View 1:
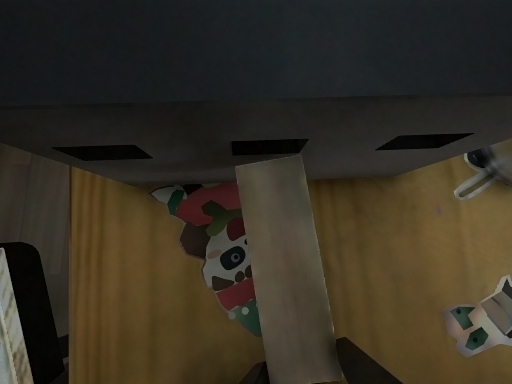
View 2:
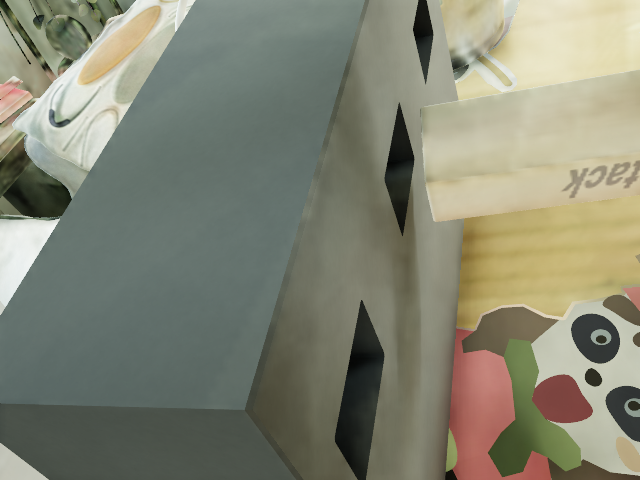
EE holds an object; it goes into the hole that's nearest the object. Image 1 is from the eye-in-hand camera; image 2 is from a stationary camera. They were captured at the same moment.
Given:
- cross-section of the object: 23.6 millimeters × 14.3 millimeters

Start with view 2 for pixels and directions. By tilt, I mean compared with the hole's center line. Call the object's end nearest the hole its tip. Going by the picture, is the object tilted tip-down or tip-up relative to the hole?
tip-down
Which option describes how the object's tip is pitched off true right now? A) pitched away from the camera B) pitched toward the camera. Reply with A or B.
B
